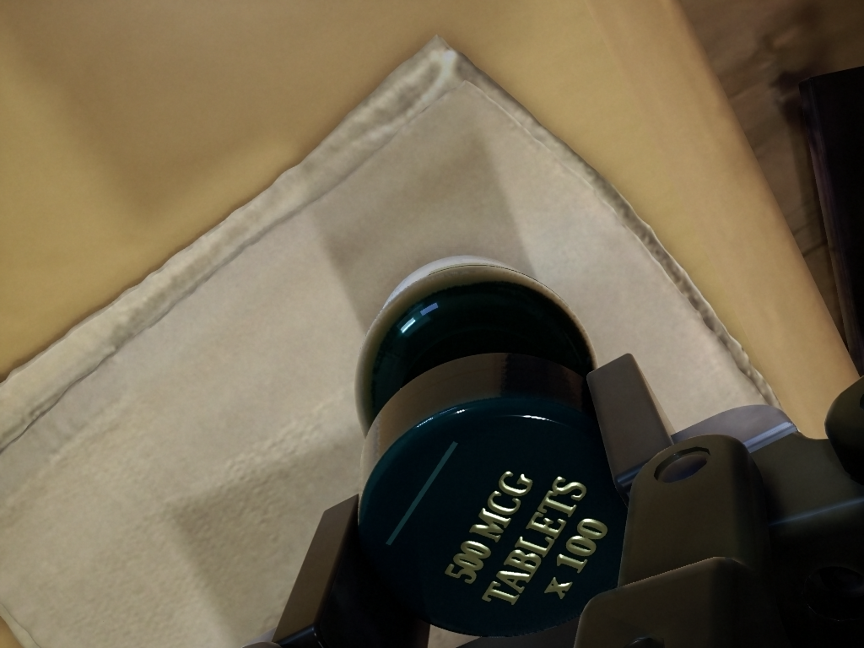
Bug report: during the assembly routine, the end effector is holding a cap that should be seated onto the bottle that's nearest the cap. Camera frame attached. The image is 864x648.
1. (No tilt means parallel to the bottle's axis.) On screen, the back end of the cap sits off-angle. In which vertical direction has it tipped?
Down

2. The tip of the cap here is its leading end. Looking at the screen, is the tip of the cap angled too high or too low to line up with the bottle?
Too high

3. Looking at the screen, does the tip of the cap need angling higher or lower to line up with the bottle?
Lower

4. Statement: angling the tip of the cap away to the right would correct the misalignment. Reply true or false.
true

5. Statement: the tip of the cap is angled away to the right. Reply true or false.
false

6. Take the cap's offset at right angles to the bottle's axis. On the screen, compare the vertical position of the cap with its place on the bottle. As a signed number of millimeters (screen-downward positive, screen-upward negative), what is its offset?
+3.5 mm
